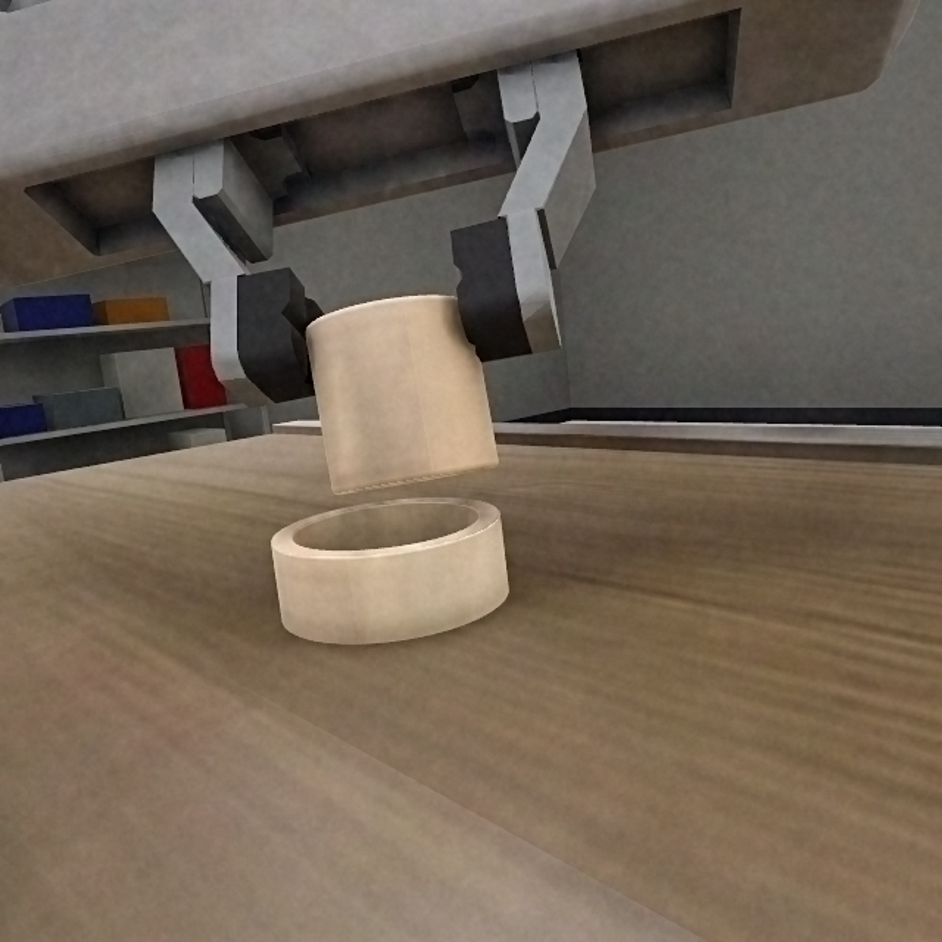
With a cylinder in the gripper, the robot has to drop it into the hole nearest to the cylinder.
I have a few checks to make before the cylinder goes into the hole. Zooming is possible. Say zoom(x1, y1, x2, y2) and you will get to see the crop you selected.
zoom(200, 240, 620, 660)
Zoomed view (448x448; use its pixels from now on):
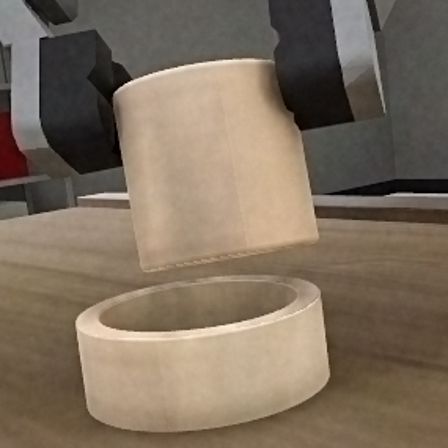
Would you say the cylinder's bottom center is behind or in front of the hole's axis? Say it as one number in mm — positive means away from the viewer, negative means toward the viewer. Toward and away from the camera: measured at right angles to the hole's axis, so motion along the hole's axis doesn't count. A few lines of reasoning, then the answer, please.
Bottom at [231, 257], hole at [199, 303]
Gap along the axis ≈ 7.2 mm
Pushed straight in, it lands at [236, 300]
Its miss has a component of 1.4 px toward the viewer
Scale that way ≈ 1.35 px/mm
Offset = 1.4 / 1.35 = 1.0 mm
Final answer: -1.0
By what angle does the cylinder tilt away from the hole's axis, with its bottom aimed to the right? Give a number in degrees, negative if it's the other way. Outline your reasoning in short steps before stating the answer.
Bottom at [231, 257]
20 mm back along its center line: [210, 137]
If it were straight, that would be at [216, 134]
The difference has a component of 6.3 px to the left
At about 6.22 px/mm, that's 6.3 / 6.22 = 1.0 mm
Its top leans asin(1.0 / 20) = 3° that way, so its bottom points to the right
Final answer: +3
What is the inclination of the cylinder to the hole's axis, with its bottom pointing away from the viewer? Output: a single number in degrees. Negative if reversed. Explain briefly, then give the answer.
If it were straight, the cylinder would be seen about 80° from end-on
It's seen about 91° from end-on
Its top leans 91 - 80 = 11° away from the viewer, so its bottom points toward the viewer
Final answer: -11
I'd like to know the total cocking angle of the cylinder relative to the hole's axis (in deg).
11
